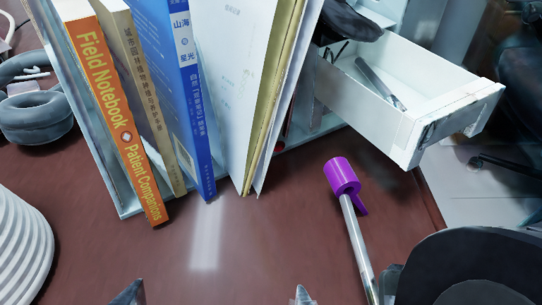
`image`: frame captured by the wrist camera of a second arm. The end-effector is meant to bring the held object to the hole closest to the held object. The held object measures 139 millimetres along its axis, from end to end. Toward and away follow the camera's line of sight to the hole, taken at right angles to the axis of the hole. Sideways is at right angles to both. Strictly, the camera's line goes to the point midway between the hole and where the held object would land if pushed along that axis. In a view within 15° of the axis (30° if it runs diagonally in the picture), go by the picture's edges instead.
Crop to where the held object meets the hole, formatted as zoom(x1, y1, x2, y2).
zoom(290, 150, 390, 250)
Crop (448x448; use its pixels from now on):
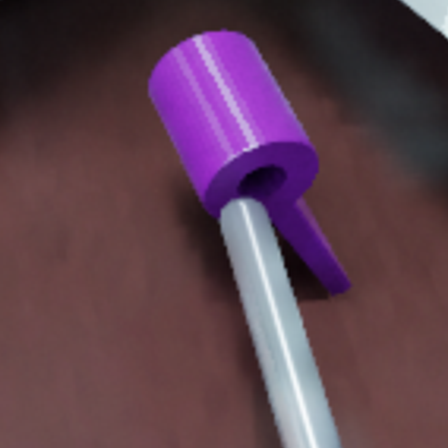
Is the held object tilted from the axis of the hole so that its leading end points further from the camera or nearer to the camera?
further
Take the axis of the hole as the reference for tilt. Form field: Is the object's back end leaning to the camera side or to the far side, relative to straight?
The back end leans 11° to the camera side.
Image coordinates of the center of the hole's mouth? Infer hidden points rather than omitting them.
(261, 183)
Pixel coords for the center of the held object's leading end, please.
(240, 208)
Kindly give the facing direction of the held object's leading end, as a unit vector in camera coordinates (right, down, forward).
[-0.05, -0.60, 0.80]
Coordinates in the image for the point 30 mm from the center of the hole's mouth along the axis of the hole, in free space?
(321, 294)
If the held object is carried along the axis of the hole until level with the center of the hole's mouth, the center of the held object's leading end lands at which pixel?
(232, 193)
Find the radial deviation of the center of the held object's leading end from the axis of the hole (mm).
7
